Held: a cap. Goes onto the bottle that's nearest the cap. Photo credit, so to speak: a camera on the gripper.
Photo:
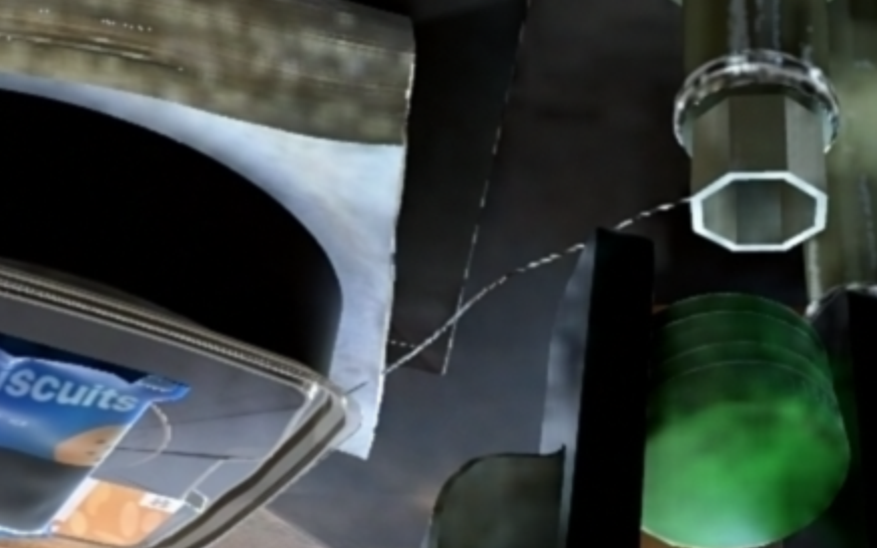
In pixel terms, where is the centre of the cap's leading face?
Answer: (715, 369)

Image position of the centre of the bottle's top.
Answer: (759, 213)

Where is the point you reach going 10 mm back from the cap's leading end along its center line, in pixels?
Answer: (726, 432)

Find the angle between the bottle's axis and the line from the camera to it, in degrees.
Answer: 55

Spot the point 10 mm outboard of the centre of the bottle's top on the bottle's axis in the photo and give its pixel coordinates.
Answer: (760, 272)

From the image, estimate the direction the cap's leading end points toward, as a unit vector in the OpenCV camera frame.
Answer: [-0.11, -0.60, 0.79]

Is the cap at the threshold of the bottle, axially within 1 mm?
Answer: no

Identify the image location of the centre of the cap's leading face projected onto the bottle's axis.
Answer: (763, 415)

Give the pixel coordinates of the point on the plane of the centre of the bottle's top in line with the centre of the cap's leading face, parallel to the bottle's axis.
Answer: (717, 158)

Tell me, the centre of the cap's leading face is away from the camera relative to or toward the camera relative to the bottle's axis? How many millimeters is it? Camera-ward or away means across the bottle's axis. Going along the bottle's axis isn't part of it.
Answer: 12.8 mm toward

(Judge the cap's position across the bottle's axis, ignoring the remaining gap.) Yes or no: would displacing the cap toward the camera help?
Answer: No

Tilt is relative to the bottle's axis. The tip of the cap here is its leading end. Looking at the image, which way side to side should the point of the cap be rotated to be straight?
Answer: Right

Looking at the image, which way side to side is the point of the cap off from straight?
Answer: Left

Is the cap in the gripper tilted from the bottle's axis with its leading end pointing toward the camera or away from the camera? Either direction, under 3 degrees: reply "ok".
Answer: away

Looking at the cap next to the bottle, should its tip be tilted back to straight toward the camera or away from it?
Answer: Its tip should be tilted back toward the camera.
